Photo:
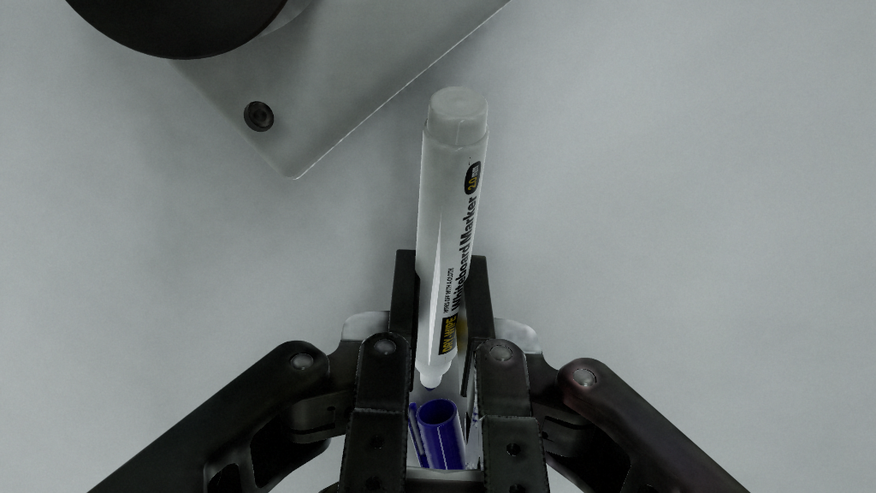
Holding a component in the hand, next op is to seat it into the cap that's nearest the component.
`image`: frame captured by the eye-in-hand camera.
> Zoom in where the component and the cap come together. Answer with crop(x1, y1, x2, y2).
crop(350, 320, 510, 480)
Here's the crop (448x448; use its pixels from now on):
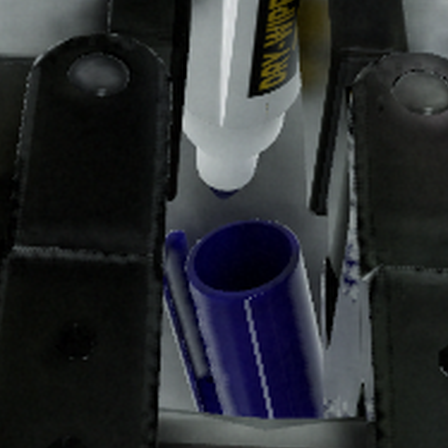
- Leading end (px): (223, 194)
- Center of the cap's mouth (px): (242, 256)
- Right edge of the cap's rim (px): (291, 244)
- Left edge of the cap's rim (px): (193, 268)
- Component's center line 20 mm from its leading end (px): (231, 110)
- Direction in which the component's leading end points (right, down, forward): [-0.06, 0.67, 0.74]
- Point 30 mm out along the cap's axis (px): (199, 71)
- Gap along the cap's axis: 13 mm
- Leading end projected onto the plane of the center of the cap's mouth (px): (241, 272)
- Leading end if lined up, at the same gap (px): (224, 179)
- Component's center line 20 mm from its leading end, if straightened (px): (193, 66)
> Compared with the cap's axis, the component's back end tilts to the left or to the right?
Right
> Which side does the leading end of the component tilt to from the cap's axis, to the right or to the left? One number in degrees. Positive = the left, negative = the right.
+9
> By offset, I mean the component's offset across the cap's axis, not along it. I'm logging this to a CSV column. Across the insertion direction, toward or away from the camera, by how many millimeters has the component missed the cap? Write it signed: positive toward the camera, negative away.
3
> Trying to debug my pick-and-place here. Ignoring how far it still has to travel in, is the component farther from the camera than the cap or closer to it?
Closer
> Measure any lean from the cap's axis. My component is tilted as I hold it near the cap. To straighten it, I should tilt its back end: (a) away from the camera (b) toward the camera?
a
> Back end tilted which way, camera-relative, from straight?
Toward the camera.
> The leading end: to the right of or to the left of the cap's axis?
Left
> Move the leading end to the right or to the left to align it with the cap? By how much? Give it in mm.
Right, 1 mm
